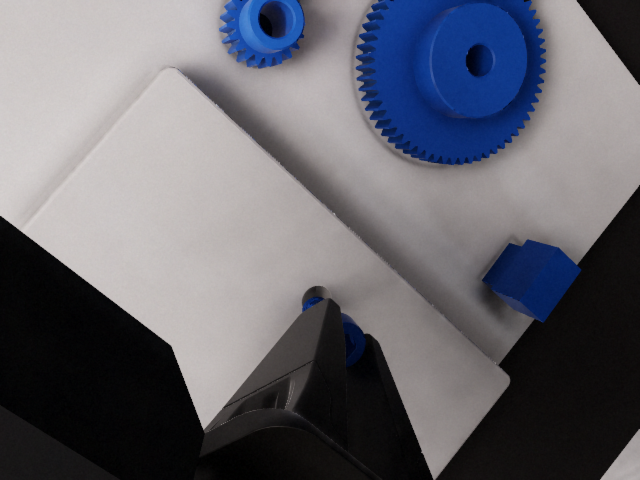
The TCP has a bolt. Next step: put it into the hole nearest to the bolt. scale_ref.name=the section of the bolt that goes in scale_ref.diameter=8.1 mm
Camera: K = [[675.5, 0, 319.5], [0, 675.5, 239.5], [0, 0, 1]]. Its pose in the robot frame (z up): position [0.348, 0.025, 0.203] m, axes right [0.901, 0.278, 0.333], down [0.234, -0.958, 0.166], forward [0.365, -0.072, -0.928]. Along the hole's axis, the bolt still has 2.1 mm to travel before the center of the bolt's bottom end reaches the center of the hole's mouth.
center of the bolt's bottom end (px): (315, 309)
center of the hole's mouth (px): (317, 301)
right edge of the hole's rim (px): (331, 299)
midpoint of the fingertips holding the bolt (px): (333, 324)
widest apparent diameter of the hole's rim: 31 px
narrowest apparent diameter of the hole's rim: 27 px
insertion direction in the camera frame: [-0.33, -0.17, 0.93]
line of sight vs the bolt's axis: 24.3°
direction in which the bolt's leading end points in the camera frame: [-0.25, -0.24, 0.94]
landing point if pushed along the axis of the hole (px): (313, 307)
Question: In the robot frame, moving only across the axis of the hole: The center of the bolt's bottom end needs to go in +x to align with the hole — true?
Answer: yes
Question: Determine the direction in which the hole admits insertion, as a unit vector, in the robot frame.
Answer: [0.00, 0.00, -1.00]
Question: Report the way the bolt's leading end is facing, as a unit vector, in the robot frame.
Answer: [0.06, 0.09, -0.99]
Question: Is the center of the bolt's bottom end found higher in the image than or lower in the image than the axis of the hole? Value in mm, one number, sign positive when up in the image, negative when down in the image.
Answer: -1.8
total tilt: 6.3°
